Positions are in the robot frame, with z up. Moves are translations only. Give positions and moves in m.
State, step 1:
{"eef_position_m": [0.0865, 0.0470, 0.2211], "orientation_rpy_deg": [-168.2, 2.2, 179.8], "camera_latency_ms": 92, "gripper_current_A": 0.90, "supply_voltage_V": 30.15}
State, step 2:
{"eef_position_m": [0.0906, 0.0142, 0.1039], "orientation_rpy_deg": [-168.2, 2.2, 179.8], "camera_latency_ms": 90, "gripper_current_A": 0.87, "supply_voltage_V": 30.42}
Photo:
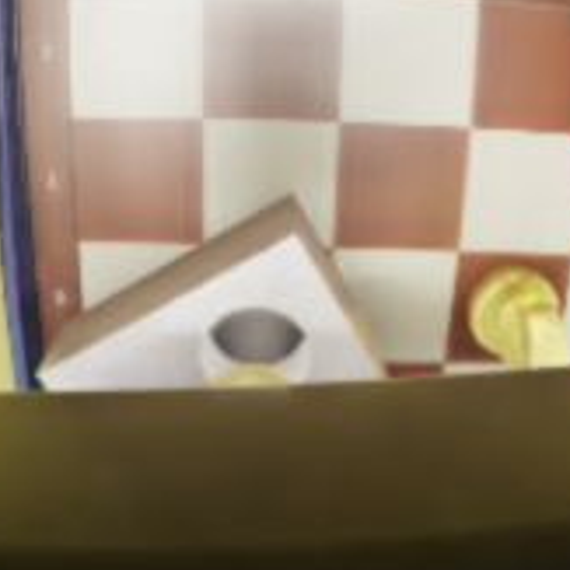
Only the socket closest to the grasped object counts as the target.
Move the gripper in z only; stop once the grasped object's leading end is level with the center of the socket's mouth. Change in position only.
[0.0000, 0.0000, -0.0115]
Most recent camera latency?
90 ms
